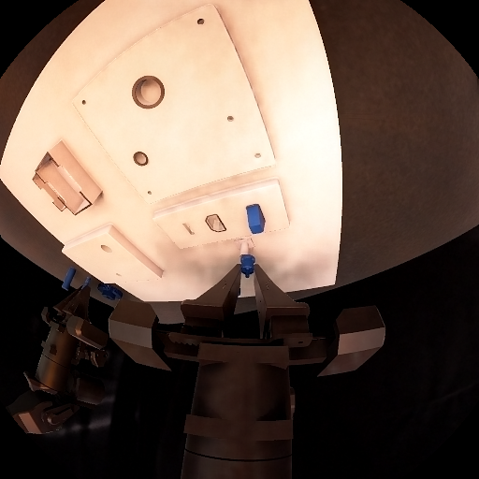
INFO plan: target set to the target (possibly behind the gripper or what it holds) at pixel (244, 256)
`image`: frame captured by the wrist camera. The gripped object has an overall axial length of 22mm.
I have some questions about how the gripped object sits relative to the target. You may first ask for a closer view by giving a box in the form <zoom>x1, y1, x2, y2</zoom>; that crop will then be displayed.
<zoom>200, 210, 300, 310</zoom>
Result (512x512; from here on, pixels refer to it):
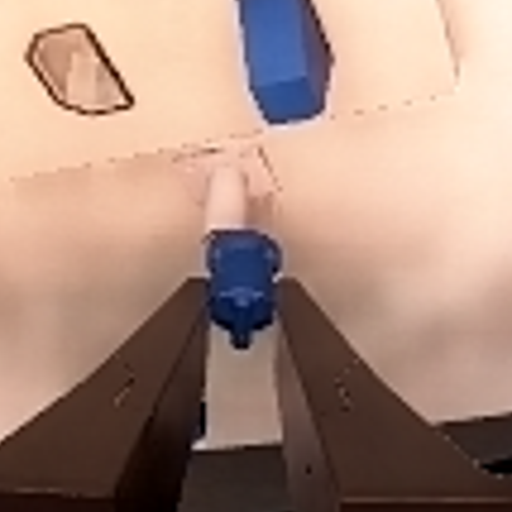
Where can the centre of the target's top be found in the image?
[225, 242]
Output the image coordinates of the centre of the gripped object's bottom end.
[244, 253]
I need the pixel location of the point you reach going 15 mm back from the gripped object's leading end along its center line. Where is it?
[242, 314]
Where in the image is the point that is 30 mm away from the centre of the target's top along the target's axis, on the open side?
[219, 382]
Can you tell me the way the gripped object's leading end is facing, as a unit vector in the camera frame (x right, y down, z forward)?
[0.06, -0.69, 0.72]
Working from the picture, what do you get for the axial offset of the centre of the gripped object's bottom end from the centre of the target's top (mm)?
2.3 mm
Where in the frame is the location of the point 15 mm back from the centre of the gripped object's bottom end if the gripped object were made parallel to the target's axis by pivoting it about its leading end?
[242, 321]
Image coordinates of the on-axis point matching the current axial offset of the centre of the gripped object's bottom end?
[225, 252]
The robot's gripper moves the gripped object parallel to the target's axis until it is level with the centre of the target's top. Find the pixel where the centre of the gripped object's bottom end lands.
[244, 243]
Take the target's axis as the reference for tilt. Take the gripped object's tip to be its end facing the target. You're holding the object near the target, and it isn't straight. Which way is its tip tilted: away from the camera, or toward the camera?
away
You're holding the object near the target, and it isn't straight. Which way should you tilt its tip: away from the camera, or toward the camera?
toward
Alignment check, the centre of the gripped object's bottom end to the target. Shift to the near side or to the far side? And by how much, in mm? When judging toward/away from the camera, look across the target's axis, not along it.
Far side, 0.1 mm
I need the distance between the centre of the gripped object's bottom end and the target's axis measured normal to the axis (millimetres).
3.7 mm
